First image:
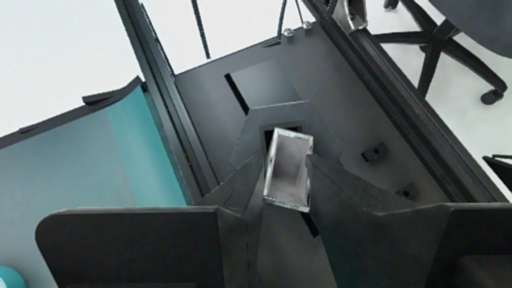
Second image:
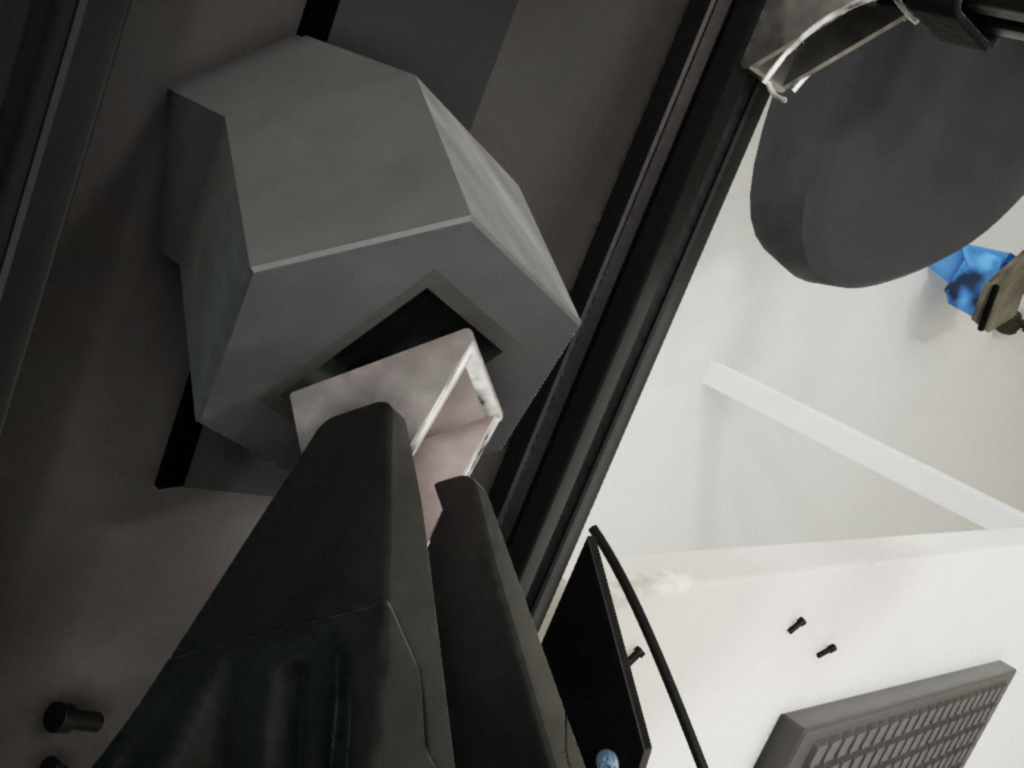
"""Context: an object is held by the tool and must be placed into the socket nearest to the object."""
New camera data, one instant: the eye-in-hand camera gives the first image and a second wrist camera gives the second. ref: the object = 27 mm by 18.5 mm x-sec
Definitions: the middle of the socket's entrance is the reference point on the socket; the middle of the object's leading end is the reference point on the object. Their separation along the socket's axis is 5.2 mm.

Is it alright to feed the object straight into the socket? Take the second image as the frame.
No. Turn the object 22° counterclockwise, as seen from its back end. Then slide it straight in.
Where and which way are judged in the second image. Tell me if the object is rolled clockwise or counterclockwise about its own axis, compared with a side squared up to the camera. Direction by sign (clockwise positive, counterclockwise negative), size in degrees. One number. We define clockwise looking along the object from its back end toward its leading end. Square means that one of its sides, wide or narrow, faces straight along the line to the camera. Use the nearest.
-7
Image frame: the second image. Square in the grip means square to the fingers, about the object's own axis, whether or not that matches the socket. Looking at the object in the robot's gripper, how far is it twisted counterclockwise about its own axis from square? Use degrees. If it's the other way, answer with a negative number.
-15
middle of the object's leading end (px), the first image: (286, 157)
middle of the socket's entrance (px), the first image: (285, 155)
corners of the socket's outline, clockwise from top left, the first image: (263, 130), (301, 125), (307, 178), (270, 183)
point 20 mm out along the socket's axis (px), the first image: (289, 164)
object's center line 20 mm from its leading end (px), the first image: (290, 167)
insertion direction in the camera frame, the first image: [0.04, -0.16, 0.99]
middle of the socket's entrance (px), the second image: (393, 373)
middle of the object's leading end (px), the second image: (399, 398)
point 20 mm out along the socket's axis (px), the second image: (422, 476)
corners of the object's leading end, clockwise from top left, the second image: (289, 393), (470, 326), (499, 403), (334, 465)
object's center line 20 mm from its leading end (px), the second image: (430, 506)
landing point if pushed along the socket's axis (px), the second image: (392, 373)
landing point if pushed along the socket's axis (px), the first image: (285, 155)
